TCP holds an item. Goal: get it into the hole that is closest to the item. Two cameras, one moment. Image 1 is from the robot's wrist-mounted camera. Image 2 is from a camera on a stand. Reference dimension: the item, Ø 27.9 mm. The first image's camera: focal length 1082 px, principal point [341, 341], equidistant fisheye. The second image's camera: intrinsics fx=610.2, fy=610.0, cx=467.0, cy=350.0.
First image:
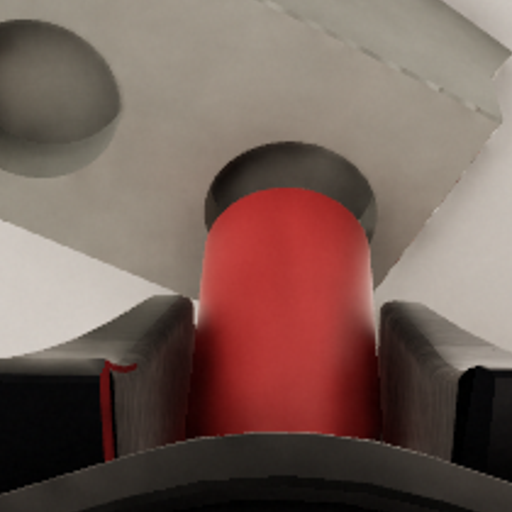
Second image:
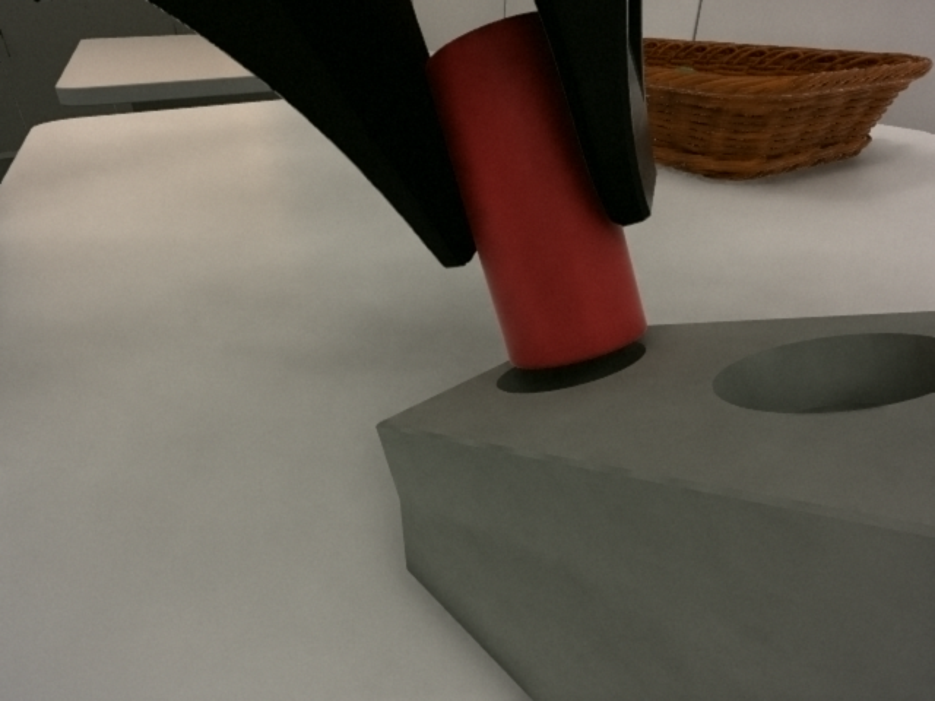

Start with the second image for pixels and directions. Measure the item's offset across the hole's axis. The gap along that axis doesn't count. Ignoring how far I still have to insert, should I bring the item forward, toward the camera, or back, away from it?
I should bring it forward.

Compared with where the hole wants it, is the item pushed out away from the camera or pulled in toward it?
Pushed out

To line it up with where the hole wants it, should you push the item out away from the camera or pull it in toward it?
Pull in

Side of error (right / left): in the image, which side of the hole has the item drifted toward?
Right

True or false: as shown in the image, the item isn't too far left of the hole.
True

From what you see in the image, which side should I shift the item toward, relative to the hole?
The left
